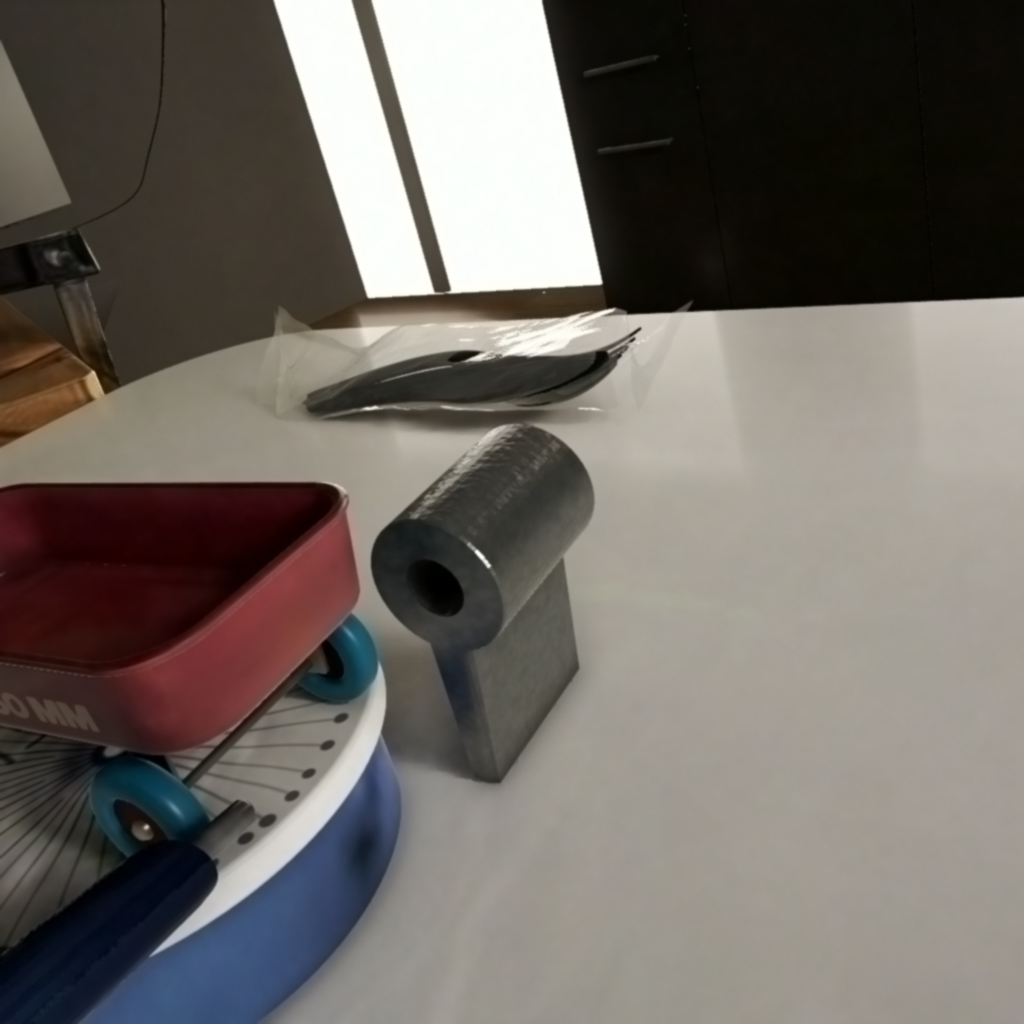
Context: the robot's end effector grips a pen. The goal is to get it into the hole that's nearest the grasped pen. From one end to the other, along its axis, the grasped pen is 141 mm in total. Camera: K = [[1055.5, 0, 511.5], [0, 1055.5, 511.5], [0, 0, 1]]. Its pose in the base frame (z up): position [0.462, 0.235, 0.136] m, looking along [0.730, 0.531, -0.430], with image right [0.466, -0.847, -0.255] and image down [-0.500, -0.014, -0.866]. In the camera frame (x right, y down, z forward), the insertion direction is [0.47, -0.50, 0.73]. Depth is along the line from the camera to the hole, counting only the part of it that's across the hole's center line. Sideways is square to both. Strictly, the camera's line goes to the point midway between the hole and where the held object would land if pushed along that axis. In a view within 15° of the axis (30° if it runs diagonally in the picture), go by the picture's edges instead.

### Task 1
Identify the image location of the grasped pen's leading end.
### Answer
(249, 807)

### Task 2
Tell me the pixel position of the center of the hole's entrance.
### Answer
(435, 588)

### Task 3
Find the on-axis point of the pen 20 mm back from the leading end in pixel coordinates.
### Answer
(139, 903)

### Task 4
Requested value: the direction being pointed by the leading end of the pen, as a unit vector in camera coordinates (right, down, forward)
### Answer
[0.49, -0.38, 0.79]

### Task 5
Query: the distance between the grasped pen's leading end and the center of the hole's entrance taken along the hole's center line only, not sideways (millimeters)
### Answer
54.3

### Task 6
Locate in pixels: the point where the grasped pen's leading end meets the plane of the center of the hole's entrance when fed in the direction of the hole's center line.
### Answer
(448, 591)

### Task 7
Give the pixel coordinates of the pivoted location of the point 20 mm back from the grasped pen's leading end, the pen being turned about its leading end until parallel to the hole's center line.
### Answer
(146, 920)

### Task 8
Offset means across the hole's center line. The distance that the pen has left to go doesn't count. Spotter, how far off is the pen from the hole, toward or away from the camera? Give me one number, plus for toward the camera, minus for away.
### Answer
+2.0 mm

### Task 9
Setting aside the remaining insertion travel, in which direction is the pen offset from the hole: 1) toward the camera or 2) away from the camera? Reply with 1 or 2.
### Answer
1

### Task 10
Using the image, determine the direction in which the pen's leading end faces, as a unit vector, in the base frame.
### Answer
[0.99, 0.01, -0.14]

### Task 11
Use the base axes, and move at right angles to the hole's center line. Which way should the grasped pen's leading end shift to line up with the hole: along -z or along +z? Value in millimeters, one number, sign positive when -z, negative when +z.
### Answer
-0.4

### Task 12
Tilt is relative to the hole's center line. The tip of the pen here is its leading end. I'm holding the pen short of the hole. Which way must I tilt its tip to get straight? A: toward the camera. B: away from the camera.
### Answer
A

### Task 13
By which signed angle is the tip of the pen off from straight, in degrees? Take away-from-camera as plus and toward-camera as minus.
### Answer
+5°

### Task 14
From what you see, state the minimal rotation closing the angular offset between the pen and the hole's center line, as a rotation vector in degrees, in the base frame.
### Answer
[0, -8, 0]

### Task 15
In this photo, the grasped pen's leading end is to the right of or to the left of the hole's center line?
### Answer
right

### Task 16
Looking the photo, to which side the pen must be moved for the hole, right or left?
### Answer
Left

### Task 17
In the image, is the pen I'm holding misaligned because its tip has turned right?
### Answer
Yes

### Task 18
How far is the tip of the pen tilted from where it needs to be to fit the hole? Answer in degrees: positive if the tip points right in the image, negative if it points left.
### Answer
+6°

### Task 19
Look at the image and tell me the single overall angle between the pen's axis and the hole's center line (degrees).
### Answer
8
